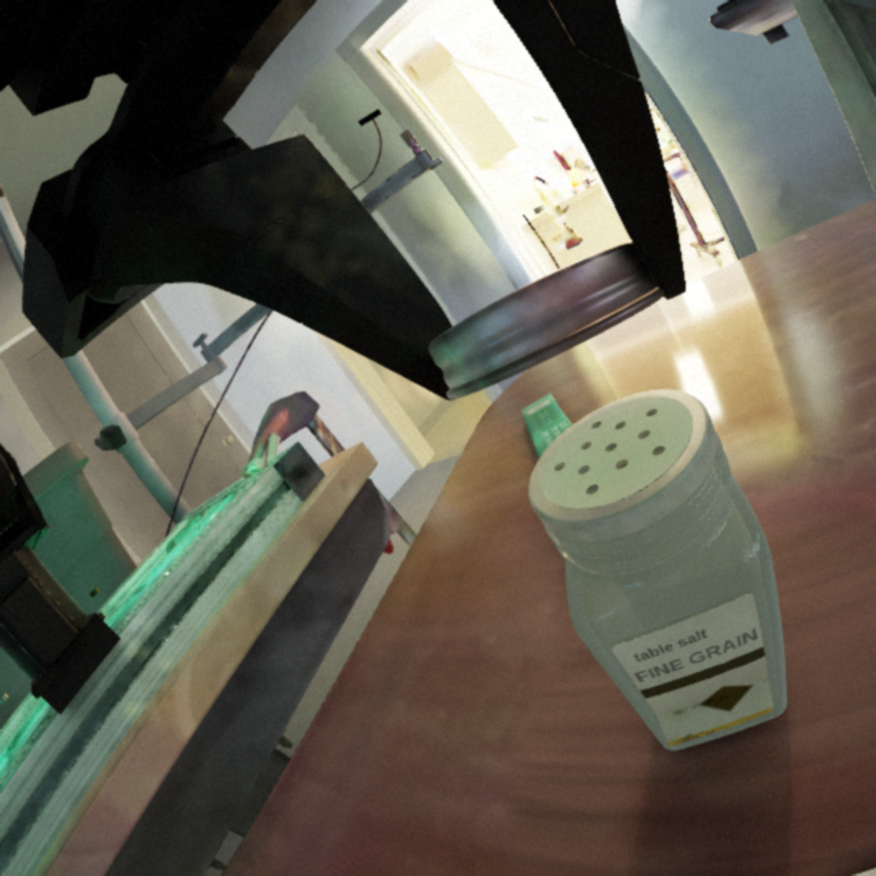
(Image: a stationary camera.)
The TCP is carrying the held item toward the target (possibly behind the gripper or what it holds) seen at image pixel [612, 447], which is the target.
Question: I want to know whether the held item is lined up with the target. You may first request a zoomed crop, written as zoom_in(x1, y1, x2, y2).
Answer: zoom_in(370, 120, 820, 570)
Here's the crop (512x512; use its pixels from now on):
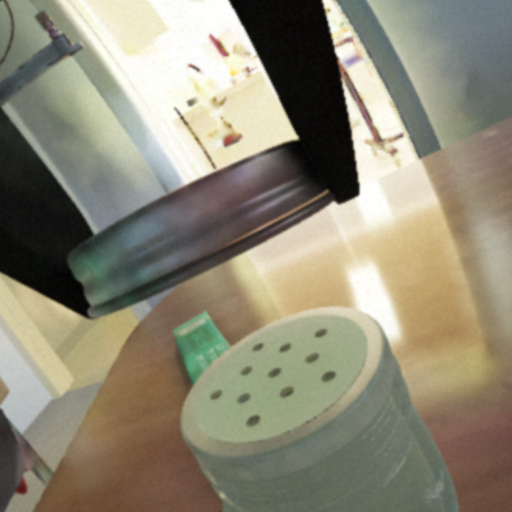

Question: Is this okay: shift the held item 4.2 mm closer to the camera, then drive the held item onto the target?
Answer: No. Swing the held item's top 5 degrees left and 11 degrees closer to the camera, pivoting on its lower end. Then make that move, and push it straight on.
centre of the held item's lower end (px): [214, 255]
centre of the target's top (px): [276, 372]
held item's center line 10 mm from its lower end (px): [186, 199]
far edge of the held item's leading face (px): [208, 250]
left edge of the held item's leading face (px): [93, 314]
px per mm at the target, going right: 5.9
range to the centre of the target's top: 8.7 cm
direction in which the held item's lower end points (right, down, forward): [0.46, 0.88, 0.13]
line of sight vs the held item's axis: 86 degrees
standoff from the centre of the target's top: 21.7 mm
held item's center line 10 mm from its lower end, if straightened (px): [182, 202]
